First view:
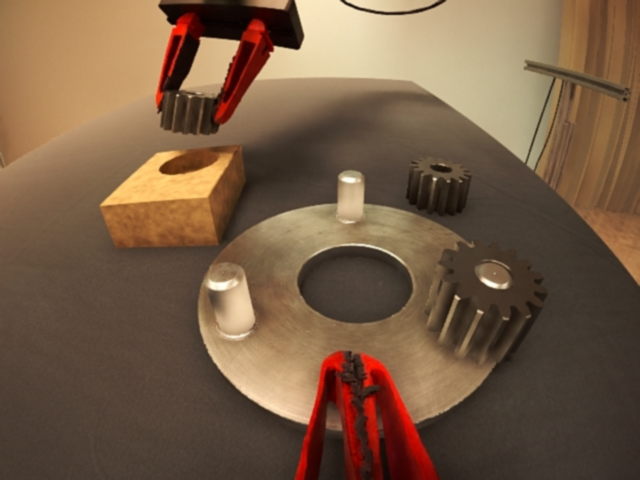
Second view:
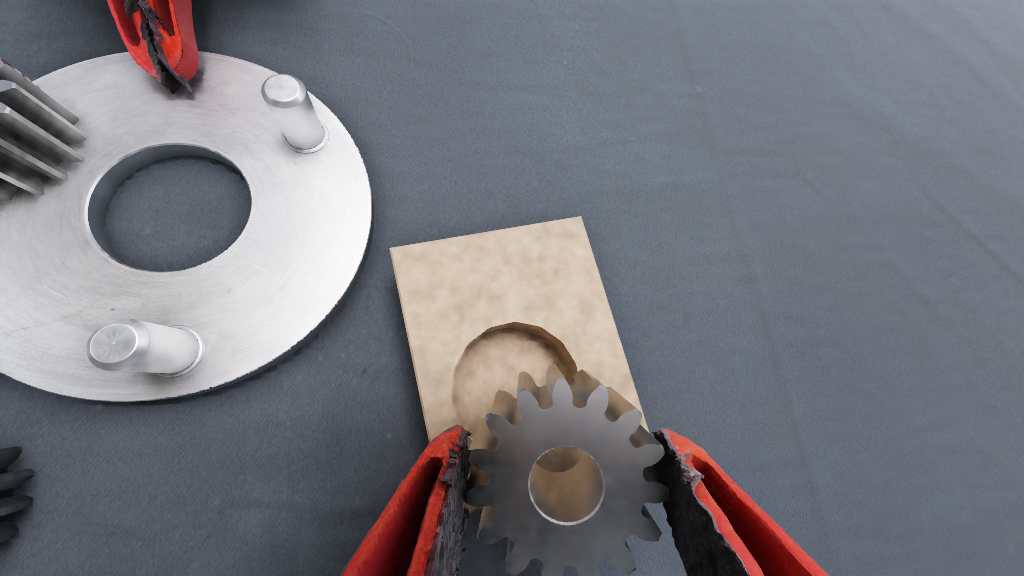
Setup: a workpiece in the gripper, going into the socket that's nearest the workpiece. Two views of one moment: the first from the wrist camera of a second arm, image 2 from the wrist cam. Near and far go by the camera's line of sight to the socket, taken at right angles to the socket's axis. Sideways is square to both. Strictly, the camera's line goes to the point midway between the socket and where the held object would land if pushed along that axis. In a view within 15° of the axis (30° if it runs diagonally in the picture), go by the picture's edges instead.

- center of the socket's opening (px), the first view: [189, 162]
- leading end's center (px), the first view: [189, 128]
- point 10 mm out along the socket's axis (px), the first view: [186, 148]
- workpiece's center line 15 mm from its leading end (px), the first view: [192, 107]
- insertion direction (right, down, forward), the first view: [0.02, 0.82, 0.57]
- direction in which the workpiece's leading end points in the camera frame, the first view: [-0.26, 0.85, 0.46]
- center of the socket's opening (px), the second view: [518, 387]
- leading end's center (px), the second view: [556, 443]
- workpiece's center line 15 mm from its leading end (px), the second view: [561, 465]
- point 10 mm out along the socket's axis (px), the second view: [525, 388]
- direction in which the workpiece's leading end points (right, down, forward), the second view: [0.03, 0.08, 1.00]
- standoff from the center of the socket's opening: 20 mm
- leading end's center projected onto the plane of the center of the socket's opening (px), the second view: [536, 433]
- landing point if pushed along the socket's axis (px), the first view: [193, 154]
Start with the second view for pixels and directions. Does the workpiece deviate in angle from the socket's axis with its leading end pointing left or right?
right
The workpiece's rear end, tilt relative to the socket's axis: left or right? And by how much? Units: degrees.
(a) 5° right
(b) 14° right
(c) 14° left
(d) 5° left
c
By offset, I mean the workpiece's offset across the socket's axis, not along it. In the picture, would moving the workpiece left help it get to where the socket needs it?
Yes
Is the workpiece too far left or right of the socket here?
right
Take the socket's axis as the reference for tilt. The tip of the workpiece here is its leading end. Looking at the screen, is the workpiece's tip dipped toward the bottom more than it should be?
No
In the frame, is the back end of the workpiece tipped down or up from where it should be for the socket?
down
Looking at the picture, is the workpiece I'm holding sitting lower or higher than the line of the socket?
lower
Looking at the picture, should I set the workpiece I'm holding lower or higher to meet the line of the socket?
higher
